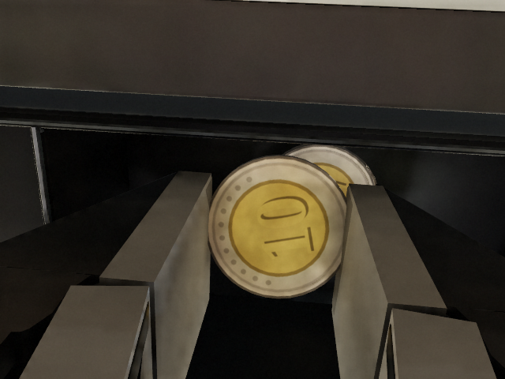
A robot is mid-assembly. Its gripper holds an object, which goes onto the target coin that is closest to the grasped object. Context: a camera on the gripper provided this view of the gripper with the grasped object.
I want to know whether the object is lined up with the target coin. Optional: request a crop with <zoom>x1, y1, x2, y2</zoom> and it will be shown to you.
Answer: <zoom>160, 79, 460, 379</zoom>
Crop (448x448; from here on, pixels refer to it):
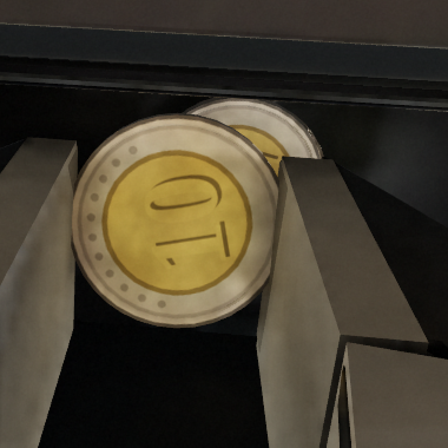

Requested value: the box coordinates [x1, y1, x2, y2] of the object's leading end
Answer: [70, 113, 284, 320]

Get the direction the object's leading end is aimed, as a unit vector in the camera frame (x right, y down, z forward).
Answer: [0.07, -0.18, 0.98]

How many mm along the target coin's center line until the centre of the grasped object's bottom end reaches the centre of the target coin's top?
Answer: 22.5 mm

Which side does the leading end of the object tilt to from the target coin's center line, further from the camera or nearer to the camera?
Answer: Further

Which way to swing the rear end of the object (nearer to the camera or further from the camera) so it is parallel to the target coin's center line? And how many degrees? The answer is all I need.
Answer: Further, 11°

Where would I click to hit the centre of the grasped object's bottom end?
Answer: (176,220)

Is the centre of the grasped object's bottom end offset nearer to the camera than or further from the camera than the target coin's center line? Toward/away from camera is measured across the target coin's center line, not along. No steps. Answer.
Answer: Nearer

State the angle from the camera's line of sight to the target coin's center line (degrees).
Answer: 23°

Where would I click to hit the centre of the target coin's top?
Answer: (235,180)

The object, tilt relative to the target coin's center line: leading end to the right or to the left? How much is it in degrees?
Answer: Left, 1°

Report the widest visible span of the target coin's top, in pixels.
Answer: 173 px

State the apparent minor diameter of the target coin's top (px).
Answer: 157 px

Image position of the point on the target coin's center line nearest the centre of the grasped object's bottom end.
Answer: (243,249)

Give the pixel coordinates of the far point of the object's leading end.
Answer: (180,321)

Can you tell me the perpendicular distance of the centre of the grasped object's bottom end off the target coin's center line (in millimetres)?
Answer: 9.2 mm
